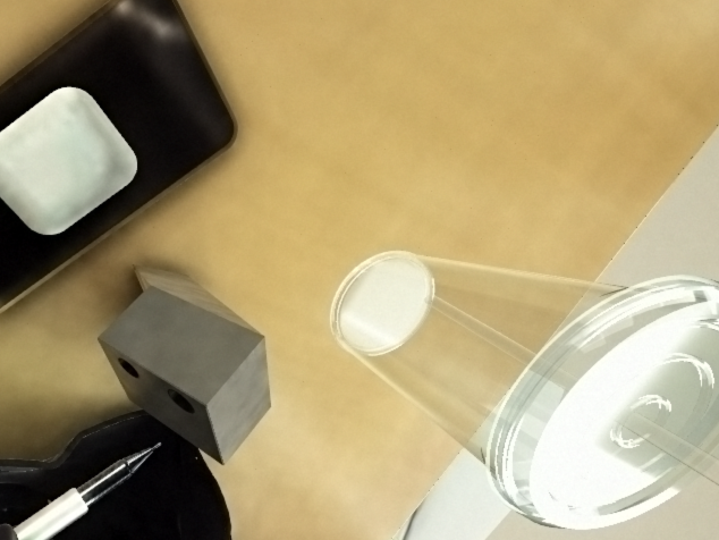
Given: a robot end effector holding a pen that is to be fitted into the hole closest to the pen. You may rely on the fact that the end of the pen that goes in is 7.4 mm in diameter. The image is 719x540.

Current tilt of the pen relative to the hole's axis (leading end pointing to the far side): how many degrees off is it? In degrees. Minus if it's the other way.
1

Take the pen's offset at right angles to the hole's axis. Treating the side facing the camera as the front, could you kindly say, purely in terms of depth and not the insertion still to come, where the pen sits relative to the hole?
Behind it

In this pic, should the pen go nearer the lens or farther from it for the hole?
Nearer

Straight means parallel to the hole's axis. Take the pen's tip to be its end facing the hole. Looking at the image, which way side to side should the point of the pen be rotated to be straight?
Left

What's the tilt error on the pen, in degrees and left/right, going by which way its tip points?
13° right
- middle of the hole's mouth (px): [180, 401]
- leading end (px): [160, 443]
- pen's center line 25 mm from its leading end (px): [104, 483]
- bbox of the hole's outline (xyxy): [168, 390, 193, 412]
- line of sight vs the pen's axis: 78 deg
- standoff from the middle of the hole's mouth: 16 mm
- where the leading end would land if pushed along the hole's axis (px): [187, 412]
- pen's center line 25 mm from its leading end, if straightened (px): [114, 496]
